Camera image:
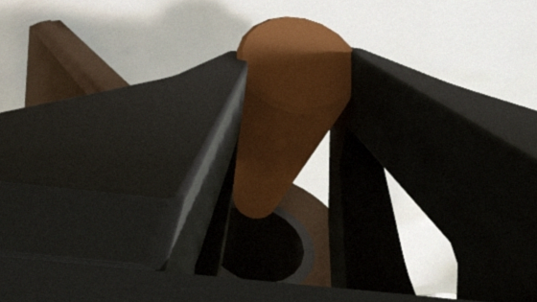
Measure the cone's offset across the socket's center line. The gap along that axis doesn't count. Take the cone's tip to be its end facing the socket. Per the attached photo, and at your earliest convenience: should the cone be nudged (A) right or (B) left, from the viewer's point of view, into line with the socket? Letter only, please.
A
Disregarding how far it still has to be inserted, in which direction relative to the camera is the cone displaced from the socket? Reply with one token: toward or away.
away
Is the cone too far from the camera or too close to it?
Too far from the camera, by 8 mm.
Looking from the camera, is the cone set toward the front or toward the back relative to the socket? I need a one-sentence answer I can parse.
It is set toward the back.
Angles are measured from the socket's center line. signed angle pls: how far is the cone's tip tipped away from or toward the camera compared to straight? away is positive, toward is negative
+16°
